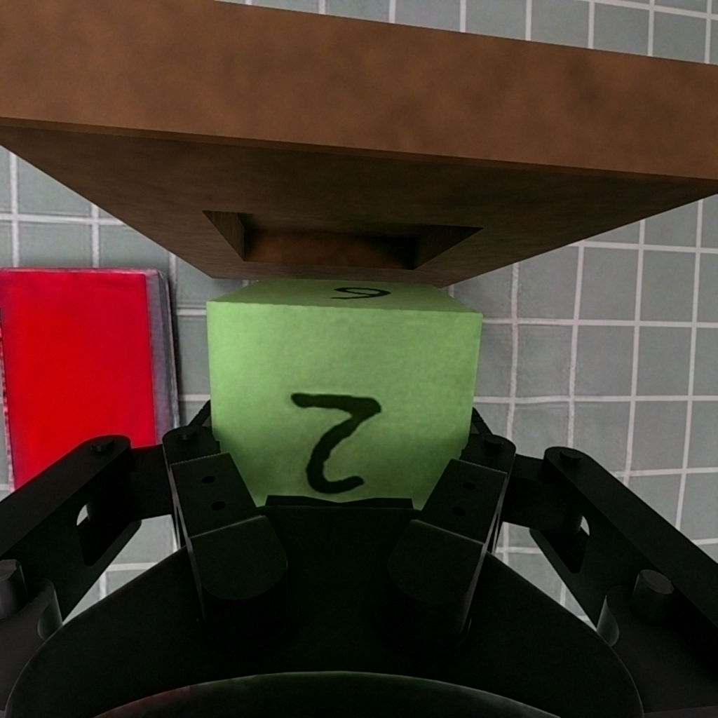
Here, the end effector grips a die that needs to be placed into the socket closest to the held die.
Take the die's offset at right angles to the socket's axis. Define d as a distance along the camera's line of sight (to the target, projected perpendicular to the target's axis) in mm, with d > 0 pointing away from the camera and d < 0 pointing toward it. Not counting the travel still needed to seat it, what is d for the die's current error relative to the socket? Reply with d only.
-3

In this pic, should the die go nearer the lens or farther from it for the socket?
Farther

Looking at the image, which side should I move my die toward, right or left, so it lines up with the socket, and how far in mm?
Left, 4 mm

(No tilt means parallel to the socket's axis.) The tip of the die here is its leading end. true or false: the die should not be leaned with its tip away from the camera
false

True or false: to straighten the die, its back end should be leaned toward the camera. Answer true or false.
true

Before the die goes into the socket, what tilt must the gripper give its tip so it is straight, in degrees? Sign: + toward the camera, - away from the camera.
-13°
